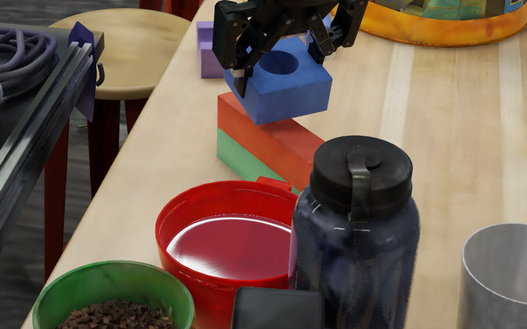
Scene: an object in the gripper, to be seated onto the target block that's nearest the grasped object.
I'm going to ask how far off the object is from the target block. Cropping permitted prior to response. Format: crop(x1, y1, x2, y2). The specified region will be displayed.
crop(170, 0, 420, 250)
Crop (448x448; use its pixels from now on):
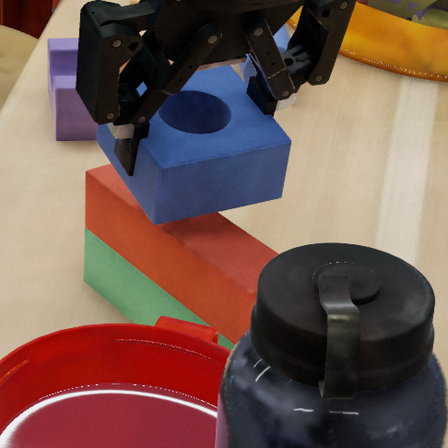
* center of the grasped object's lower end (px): (188, 170)
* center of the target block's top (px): (190, 219)
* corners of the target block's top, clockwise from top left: (83, 170), (138, 152), (306, 272), (249, 294)
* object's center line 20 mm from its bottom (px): (192, 139)
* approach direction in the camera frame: [-0.04, 0.84, 0.55]
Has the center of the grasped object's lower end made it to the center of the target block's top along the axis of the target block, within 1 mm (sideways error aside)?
no
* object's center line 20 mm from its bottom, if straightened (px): (189, 136)
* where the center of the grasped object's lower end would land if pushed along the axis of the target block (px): (185, 214)
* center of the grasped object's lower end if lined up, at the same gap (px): (193, 174)
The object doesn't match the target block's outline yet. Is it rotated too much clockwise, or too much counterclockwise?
It's rotated too much clockwise.
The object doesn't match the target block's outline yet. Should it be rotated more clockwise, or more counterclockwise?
It should be rotated more counterclockwise.
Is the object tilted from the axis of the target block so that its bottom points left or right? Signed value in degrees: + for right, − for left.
-4
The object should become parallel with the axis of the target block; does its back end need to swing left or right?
left
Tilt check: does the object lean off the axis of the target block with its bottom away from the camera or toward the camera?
away
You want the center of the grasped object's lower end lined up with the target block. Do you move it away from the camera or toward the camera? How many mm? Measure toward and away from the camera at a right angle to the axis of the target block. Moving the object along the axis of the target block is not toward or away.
4.5 mm toward
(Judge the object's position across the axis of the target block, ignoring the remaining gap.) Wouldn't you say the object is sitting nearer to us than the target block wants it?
No
